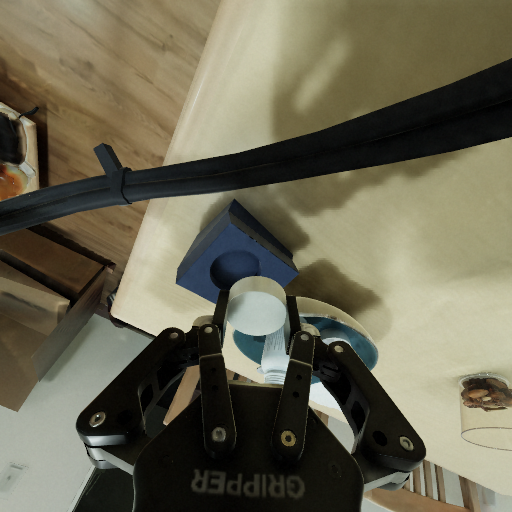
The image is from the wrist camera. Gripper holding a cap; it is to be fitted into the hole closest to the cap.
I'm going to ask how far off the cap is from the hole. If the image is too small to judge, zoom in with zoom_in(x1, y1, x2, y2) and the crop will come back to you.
zoom_in(180, 200, 320, 340)
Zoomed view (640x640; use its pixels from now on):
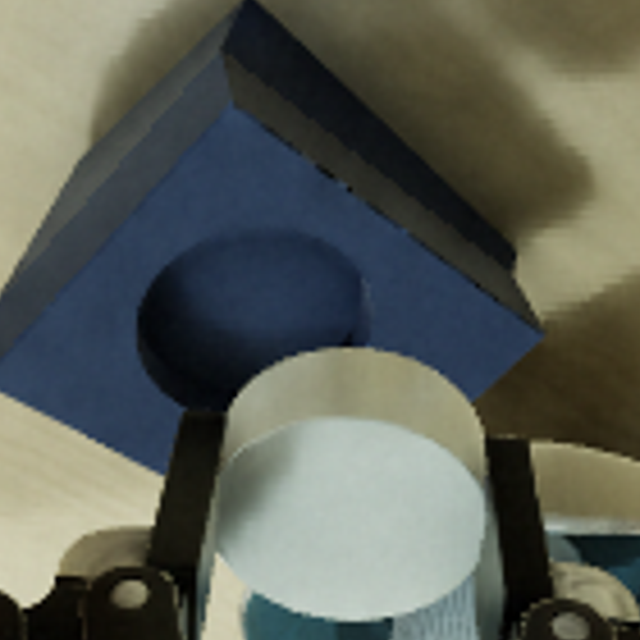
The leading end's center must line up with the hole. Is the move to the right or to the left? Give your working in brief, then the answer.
Leading end at (352, 452), hole at (256, 329)
Gap along the axis ≈ 35.7 mm
Pushed straight in, it lands at (317, 326)
Its miss has a component of 59.9 px to the right
Scale that way ≈ 5.24 px/mm
Offset = 59.9 / 5.24 = 11.4 mm
Answer: Left
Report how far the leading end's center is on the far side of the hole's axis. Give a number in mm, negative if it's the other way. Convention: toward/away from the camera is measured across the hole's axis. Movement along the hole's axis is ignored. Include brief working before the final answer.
Leading end at (352, 452), hole at (256, 329)
Gap along the axis ≈ 35.7 mm
Pushed straight in, it lands at (317, 326)
Its miss has a component of 11.8 px further from the camera
Scale that way ≈ 4.18 px/mm
Offset = 11.8 / 4.18 = 2.8 mm
Answer: 2.8
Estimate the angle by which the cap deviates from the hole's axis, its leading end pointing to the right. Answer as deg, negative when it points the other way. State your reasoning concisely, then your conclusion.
Leading end at (352, 452)
10 mm back along its center line: (350, 495)
If it were straight, that would be at (364, 495)
The difference has a component of 13.8 px to the left
At about 6.3 px/mm, that's 13.8 / 6.3 = 2.2 mm
Its tail end leans asin(2.2 / 10) = 13° that way, so its leading end points to the right
Answer: 13
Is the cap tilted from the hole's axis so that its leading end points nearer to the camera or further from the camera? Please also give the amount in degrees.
Further, 3 degrees
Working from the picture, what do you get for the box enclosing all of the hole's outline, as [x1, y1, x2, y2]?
[135, 227, 373, 420]
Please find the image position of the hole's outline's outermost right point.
(372, 301)
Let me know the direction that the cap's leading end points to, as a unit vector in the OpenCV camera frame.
[0.04, -0.54, 0.84]
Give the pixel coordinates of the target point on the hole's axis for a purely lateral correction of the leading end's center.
(282, 457)
